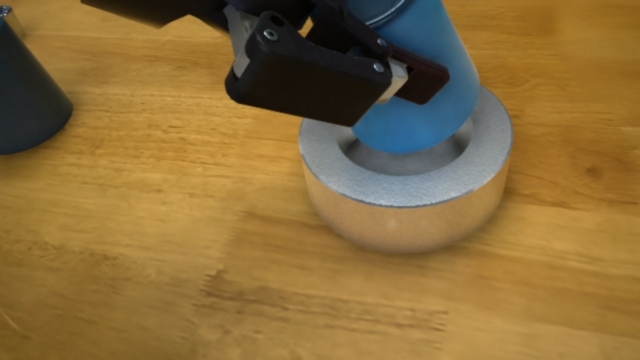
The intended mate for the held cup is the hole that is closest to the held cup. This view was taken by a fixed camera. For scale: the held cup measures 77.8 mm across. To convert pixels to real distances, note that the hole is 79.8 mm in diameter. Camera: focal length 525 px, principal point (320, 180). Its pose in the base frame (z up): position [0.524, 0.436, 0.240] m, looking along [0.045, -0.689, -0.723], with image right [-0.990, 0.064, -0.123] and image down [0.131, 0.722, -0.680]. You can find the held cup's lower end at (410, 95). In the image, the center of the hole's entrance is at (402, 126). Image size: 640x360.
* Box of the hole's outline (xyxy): [335, 85, 472, 176]
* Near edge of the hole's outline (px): (402, 176)
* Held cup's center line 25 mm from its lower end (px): (398, 68)
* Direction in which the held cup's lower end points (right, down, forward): [0.40, 0.47, 0.79]
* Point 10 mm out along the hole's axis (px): (402, 113)
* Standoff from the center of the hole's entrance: 15.3 mm
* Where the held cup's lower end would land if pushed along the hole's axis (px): (410, 116)

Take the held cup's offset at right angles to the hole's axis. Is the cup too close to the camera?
No.

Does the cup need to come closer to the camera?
Yes.

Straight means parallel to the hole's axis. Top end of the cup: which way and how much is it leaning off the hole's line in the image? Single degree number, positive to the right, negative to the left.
-15°

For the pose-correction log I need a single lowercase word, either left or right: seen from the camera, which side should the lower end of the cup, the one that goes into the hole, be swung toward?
left

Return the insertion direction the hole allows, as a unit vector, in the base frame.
[0.00, 0.00, -1.00]

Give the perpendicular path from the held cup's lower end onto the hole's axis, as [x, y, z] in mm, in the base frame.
[6.1, 8.3, 0.0]

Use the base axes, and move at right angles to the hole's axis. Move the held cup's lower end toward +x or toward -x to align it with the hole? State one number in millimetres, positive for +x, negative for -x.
6.1

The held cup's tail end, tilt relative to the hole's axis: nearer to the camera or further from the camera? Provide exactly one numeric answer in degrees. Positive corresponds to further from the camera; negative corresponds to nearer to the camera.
-14

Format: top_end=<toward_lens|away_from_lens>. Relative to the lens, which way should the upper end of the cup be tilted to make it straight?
top_end=away_from_lens

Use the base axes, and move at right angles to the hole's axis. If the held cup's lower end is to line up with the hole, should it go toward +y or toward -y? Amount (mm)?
8.3 mm +y

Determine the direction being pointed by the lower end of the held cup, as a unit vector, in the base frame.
[-0.29, -0.18, -0.94]
